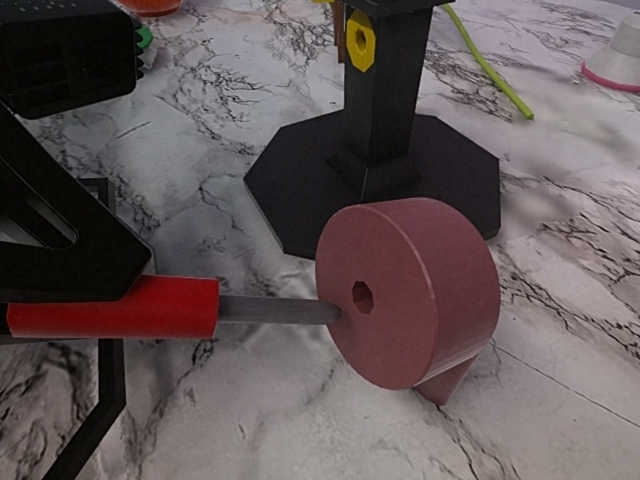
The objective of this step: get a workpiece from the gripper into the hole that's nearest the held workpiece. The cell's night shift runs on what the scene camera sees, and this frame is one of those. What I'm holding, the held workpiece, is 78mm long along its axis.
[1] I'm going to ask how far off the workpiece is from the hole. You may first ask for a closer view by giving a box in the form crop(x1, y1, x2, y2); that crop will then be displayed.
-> crop(200, 210, 380, 390)
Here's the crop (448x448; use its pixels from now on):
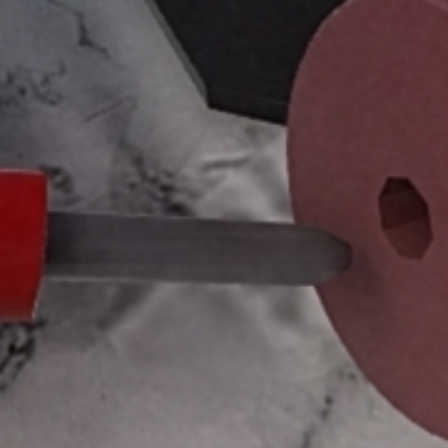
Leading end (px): (348, 255)
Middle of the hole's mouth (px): (404, 217)
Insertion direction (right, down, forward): [0.84, -0.15, 0.51]
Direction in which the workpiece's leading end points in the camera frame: [0.93, 0.11, 0.35]
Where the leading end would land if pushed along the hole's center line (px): (379, 246)

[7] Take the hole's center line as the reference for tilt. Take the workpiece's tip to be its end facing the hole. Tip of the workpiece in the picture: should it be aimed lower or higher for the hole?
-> higher

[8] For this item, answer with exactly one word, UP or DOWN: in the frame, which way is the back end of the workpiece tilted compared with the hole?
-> UP

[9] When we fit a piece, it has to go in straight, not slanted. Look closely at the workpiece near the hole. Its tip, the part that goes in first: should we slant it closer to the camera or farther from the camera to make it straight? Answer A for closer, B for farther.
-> B

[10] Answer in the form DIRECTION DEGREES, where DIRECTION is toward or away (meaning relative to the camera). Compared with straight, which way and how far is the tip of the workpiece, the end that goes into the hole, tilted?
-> toward 6

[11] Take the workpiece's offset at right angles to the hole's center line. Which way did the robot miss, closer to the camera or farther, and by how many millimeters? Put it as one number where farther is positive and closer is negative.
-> +6.8 mm
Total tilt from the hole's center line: 18°
